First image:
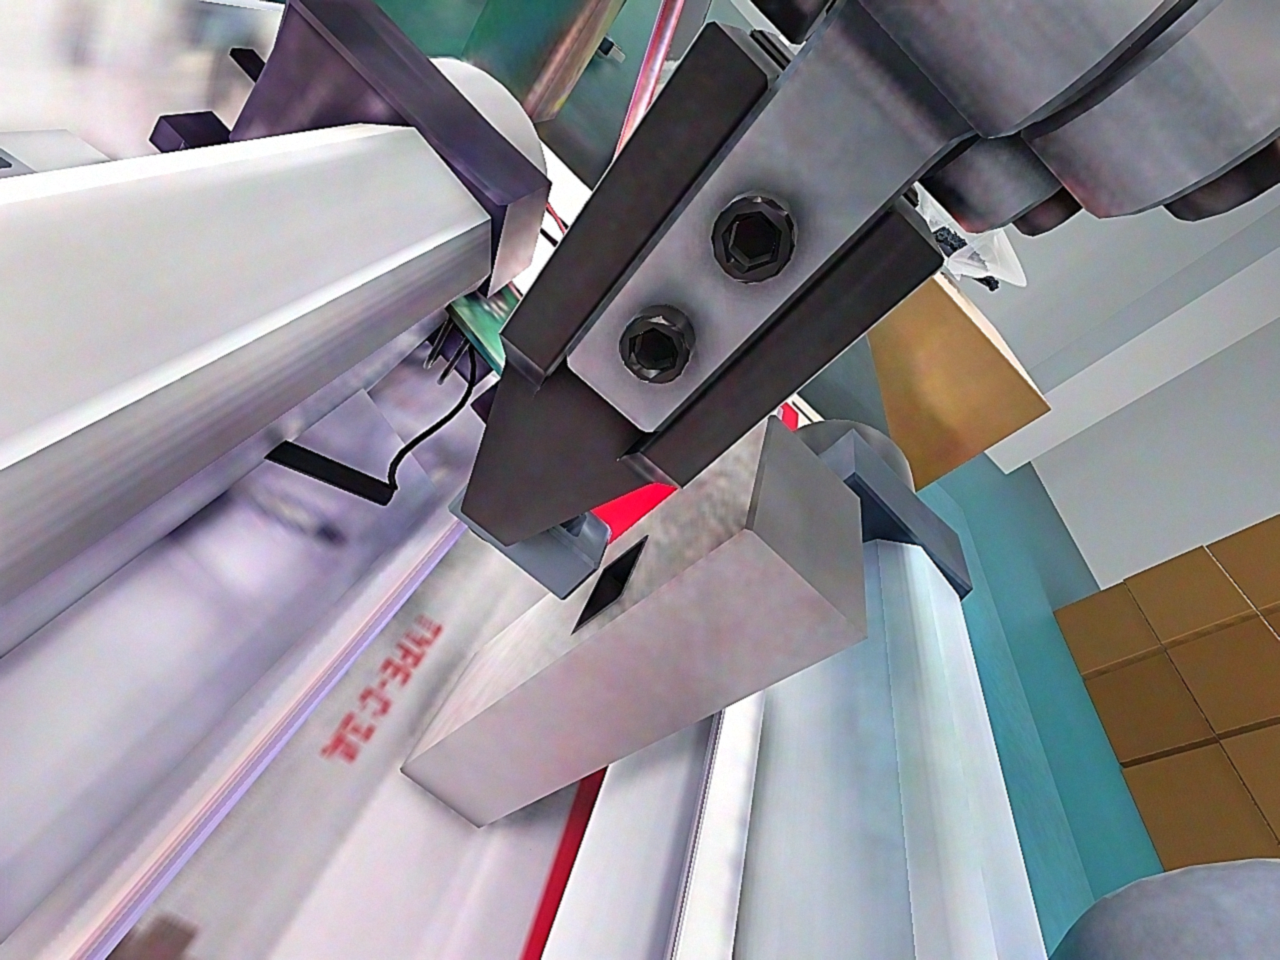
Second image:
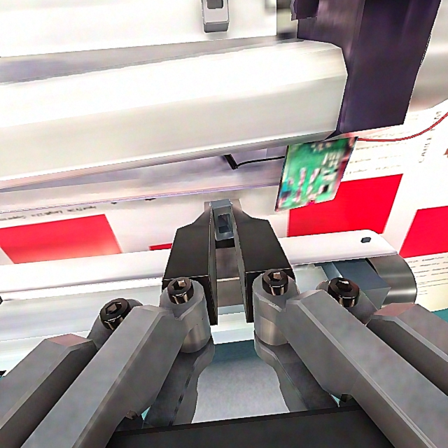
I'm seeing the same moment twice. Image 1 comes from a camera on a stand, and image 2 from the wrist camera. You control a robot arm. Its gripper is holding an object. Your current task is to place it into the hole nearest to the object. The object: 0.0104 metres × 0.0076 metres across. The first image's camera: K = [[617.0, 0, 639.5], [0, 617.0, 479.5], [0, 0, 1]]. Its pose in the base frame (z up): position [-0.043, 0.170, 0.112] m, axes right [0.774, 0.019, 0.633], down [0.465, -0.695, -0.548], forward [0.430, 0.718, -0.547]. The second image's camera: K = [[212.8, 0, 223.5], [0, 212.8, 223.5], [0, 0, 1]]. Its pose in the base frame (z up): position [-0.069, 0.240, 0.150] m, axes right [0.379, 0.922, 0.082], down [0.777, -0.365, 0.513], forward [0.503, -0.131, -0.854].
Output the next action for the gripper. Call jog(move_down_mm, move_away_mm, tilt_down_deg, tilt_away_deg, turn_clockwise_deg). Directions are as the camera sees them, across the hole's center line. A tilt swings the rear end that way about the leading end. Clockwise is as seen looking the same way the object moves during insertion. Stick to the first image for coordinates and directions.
jog(0.0, -0.3, -1, 0, 9)

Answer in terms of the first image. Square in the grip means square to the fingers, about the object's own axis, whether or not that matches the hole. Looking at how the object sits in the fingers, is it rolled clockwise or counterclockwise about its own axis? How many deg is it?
11° counterclockwise

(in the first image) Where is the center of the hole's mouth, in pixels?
[611, 582]

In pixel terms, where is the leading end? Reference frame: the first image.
[590, 564]

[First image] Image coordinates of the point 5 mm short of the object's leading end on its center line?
[562, 541]

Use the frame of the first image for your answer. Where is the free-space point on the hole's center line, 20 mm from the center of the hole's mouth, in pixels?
[500, 486]

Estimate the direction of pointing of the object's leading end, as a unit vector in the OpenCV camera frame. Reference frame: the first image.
[0.74, 0.64, 0.19]

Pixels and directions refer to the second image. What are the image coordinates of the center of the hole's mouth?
[224, 242]

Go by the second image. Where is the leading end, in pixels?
[224, 235]

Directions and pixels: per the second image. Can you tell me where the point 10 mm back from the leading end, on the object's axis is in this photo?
[222, 219]

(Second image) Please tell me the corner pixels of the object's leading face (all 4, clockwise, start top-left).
[213, 234], [231, 230], [235, 237], [216, 241]

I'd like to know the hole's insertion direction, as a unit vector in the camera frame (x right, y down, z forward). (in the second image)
[0.07, 0.85, 0.52]

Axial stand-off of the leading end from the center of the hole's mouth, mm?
3.9 mm

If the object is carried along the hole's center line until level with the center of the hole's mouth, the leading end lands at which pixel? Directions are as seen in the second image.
[224, 241]

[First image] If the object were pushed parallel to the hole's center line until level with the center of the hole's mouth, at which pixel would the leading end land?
[611, 582]
